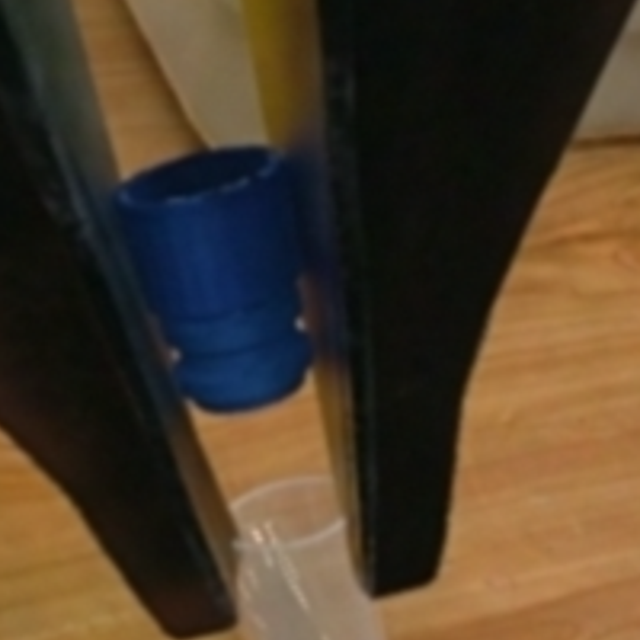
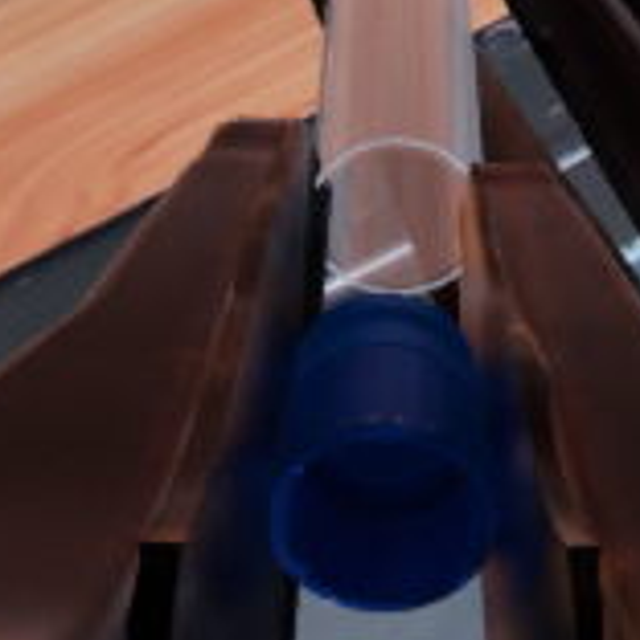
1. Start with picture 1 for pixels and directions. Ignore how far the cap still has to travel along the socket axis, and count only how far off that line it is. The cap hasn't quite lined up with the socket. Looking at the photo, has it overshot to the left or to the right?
It has overshot to the left.

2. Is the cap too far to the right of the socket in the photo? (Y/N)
N

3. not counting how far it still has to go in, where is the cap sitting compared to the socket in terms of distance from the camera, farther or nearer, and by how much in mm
nearer, 2.7 mm

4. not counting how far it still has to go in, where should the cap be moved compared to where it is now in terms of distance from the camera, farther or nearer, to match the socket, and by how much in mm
farther, 2.7 mm
